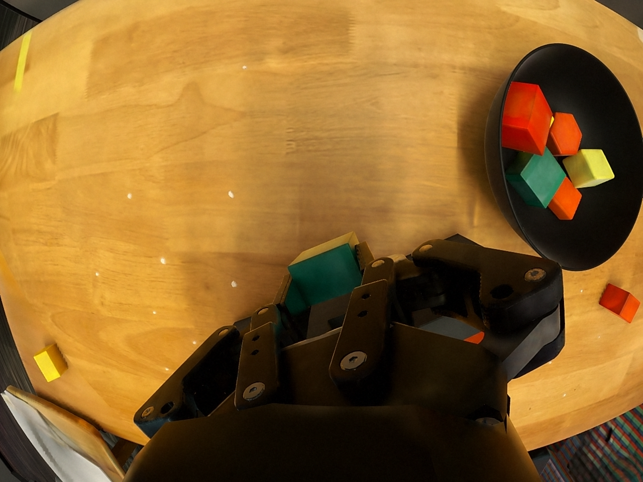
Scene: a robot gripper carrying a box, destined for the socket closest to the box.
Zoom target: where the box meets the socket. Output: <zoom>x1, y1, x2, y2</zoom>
<zoom>300, 210, 440, 350</zoom>
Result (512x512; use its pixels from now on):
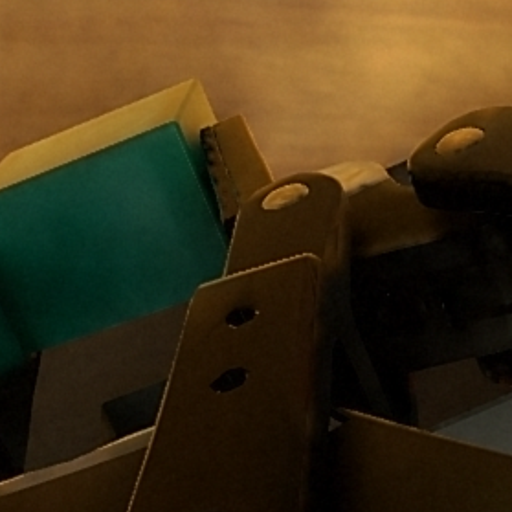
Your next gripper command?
Swing the box's tail end 3° toward the camera, pivoting on its leading end. Twist it 8° counterclockwise, as seen from its tail end. Move the box 1.0 mm away from the camera. Then guide it straight in.
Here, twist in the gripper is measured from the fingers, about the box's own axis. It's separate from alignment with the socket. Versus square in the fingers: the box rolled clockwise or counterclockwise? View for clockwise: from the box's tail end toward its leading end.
clockwise
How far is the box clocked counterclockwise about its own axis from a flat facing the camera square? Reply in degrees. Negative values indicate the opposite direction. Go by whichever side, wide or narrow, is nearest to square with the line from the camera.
-17
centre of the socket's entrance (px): (203, 411)
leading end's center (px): (145, 281)
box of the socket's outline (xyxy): [94, 328, 326, 503]
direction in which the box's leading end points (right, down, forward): [0.41, 0.90, 0.12]
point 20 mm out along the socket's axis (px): (155, 303)
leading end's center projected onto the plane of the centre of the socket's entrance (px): (204, 413)
